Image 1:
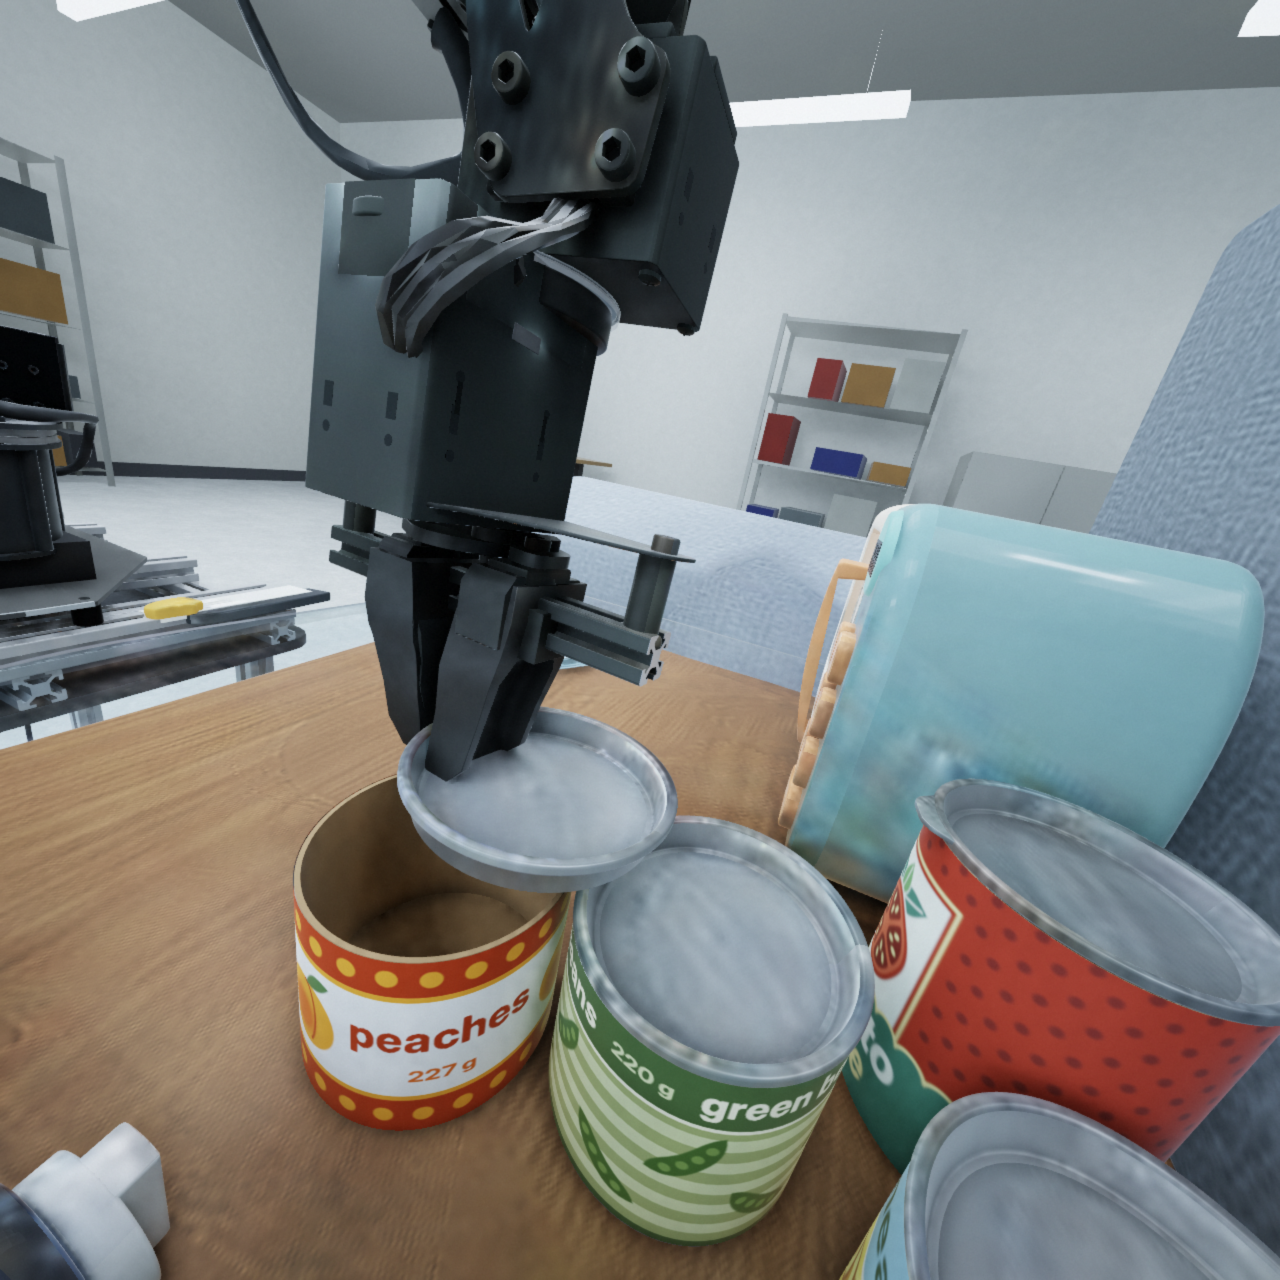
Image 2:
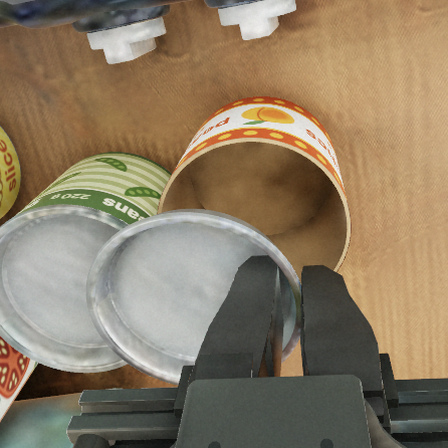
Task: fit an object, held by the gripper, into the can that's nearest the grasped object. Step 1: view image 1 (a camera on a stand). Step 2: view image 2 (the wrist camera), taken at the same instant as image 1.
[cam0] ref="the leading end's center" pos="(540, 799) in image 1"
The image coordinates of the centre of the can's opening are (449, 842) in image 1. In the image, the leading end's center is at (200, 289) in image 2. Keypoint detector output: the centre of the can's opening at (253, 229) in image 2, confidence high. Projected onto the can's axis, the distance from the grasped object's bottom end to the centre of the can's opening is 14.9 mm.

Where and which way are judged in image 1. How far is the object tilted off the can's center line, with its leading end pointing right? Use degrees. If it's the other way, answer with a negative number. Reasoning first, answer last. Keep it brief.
Leading end at (540, 799)
10 mm back along its center line: (547, 764)
If it were straight, that would be at (544, 765)
The difference has a component of 2.9 px right
At about 4.14 px/mm, that's 2.9 / 4.14 = 0.7 mm
Its rear end leans asin(0.7 / 10) = 4° that way, so its leading end points left
Final answer: -4
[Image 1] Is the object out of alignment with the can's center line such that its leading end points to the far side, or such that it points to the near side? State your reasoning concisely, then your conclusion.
If it were straight, the object would be seen about 52° from end-on
It's seen about 55° from end-on
Its rear end leans 55 - 52 = 3° to the far side, so its leading end points to the near side
Final answer: Near side
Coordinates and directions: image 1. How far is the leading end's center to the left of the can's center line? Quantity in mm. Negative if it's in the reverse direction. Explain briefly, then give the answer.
Leading end at (540, 799), can at (449, 842)
Gap along the axis ≈ 14.9 mm
Pushed straight in, it lands at (533, 846)
Its miss has a component of 84.7 px right
Scale that way ≈ 4.04 px/mm
Offset = 84.7 / 4.04 = 21.0 mm
Final answer: -21.0
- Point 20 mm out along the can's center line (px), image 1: (453, 775)
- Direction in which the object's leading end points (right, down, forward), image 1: [-0.24, 0.93, 0.28]
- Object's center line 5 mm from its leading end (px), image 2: (197, 300)
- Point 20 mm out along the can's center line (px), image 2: (248, 262)
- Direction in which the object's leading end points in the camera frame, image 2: [0.06, -0.40, 0.92]
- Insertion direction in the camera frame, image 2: [0.04, -0.32, 0.95]
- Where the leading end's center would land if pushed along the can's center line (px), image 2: (207, 263)
